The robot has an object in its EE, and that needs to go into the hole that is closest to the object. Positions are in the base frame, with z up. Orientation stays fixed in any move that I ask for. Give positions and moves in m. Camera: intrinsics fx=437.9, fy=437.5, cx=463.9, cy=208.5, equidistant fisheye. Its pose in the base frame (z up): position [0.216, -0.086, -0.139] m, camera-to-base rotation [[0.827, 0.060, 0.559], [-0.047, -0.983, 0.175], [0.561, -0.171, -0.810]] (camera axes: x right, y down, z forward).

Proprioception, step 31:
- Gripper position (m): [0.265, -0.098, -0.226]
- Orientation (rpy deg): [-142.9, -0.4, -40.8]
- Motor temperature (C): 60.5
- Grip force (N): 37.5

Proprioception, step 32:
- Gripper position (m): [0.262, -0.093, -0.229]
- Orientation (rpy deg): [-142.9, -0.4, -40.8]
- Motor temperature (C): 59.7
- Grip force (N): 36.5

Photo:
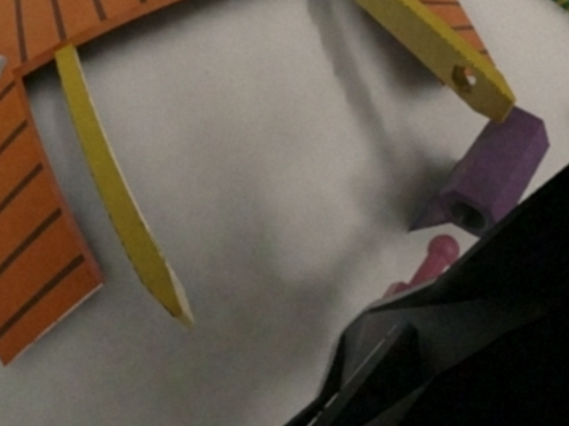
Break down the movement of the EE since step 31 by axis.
[-0.003, 0.005, -0.003]
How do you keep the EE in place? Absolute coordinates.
[0.262, -0.093, -0.229]
